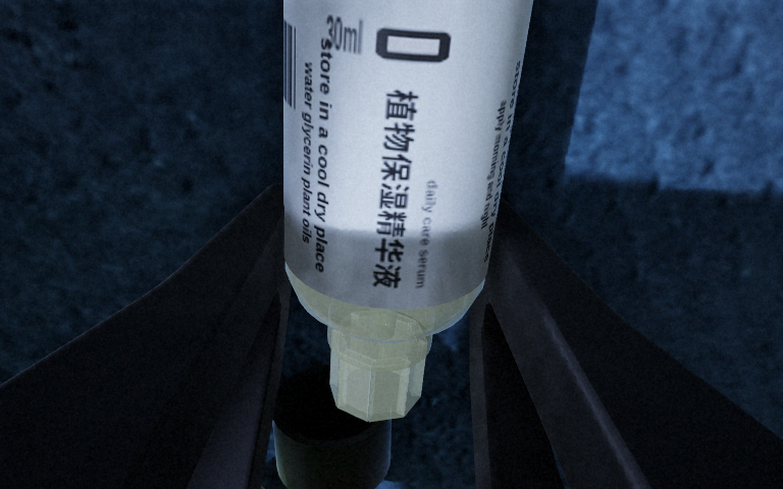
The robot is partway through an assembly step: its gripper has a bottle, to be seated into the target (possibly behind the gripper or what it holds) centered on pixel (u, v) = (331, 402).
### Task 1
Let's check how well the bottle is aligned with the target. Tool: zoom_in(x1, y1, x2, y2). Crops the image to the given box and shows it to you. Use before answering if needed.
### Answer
zoom_in(130, 19, 600, 489)
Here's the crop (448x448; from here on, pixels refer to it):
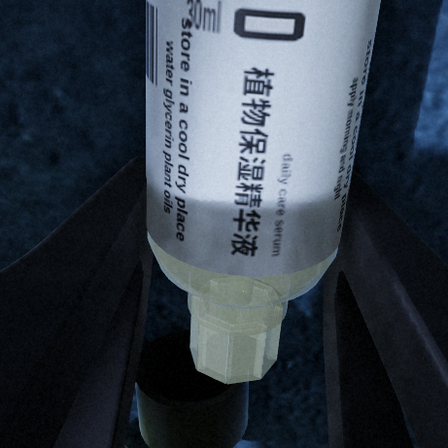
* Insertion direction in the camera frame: [-0.01, 0.87, 0.49]
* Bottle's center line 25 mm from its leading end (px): (244, 216)
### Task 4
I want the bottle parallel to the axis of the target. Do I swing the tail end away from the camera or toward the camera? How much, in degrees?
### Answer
0 degrees
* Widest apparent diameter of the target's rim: 98 px
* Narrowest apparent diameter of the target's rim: 67 px
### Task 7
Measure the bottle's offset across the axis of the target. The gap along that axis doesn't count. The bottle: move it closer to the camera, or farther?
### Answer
Closer
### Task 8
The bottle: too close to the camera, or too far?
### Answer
Too far
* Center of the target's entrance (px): (191, 365)
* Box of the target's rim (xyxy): [142, 334, 240, 401]
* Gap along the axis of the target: 1.5 mm
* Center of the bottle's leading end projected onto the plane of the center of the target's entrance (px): (233, 360)
